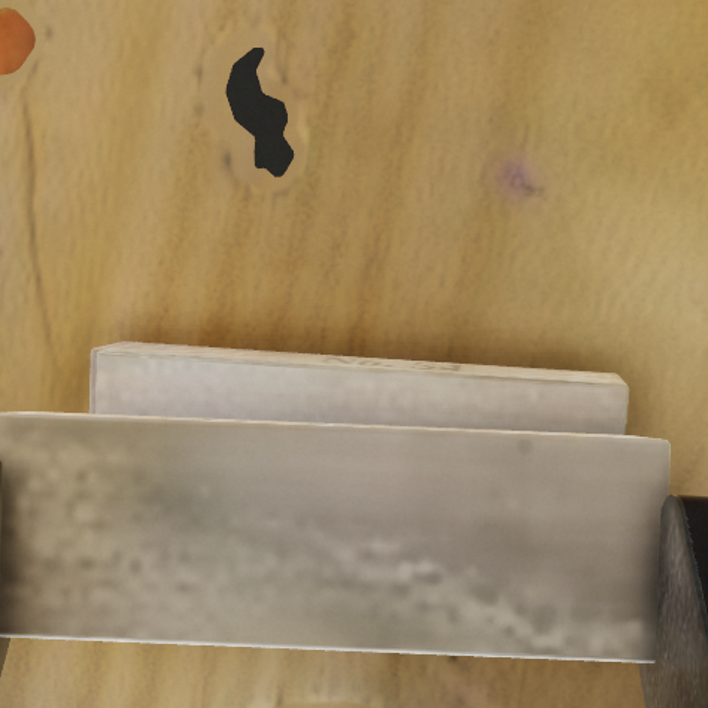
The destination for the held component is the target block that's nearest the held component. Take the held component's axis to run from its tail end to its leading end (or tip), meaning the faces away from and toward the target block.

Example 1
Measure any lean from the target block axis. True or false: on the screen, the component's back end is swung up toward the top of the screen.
True

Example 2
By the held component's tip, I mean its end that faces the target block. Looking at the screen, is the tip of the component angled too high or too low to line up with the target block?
Too low

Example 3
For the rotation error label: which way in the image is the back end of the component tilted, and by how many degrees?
Right, 11°

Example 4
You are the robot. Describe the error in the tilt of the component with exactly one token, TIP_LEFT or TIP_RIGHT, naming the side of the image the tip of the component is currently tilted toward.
TIP_LEFT

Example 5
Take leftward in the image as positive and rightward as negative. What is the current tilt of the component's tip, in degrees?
11°

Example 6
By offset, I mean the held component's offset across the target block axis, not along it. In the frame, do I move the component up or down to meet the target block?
up

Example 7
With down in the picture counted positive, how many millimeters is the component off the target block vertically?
5.3 mm
